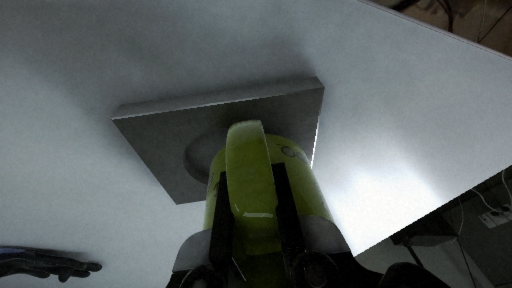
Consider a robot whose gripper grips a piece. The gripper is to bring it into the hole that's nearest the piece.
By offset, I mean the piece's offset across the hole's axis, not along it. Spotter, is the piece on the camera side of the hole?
Yes
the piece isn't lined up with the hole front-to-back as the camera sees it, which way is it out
forward, toward the camera
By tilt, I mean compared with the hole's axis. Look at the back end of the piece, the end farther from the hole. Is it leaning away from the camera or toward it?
Toward it
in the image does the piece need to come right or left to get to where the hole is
left
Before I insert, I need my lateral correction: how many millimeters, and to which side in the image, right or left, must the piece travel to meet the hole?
27 mm, left
